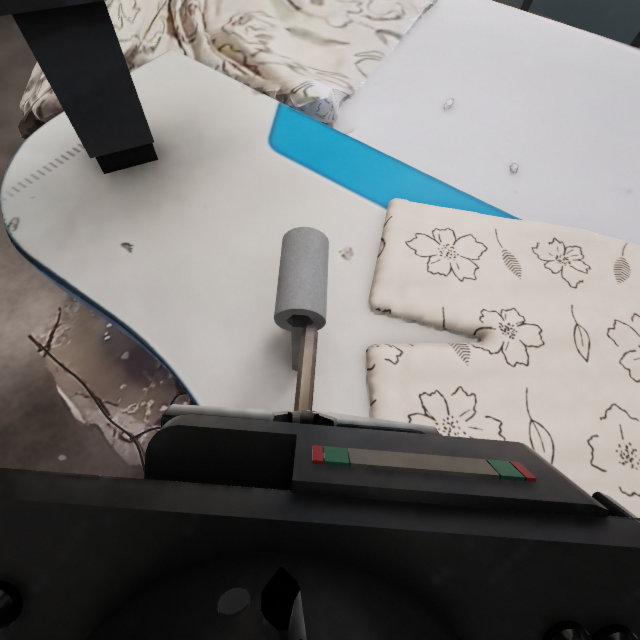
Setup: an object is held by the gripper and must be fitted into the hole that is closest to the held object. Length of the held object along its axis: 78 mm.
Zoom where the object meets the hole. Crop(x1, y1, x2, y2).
crop(260, 300, 360, 400)
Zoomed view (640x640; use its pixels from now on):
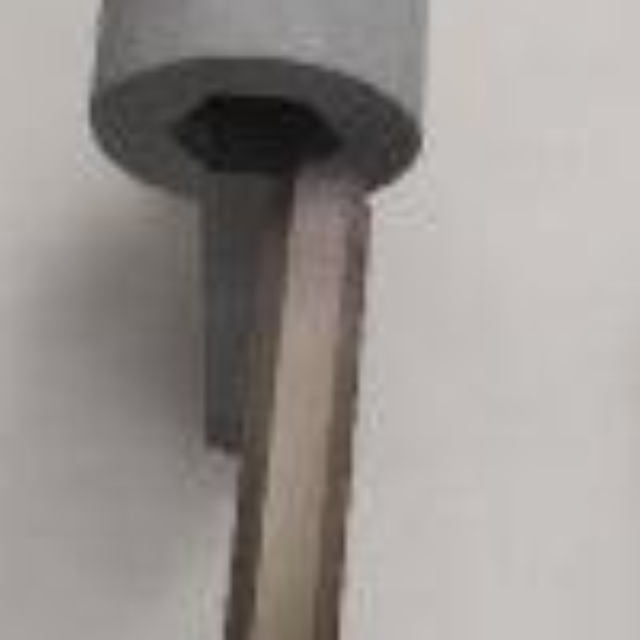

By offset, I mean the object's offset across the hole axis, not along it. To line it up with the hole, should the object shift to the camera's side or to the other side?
the camera's side

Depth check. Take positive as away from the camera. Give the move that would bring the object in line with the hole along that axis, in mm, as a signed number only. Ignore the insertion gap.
-2.3

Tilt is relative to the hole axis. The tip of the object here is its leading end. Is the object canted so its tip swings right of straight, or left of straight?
Right

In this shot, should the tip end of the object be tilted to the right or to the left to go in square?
It should be tilted to the left.

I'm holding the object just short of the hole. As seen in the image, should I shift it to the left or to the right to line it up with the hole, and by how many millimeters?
To the left, 4.4 mm

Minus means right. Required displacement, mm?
4.4 mm

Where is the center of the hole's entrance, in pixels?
[256, 137]

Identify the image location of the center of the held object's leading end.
[322, 177]

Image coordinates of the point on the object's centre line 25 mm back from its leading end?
[290, 545]

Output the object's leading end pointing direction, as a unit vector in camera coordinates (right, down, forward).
[0.07, -0.87, 0.49]

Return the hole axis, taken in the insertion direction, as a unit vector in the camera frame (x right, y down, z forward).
[0.04, -0.88, 0.47]

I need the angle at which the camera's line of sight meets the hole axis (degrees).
62°

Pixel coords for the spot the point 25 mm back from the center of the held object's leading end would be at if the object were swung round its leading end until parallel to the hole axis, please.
[301, 548]

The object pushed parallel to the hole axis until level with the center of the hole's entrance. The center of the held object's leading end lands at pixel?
[323, 158]
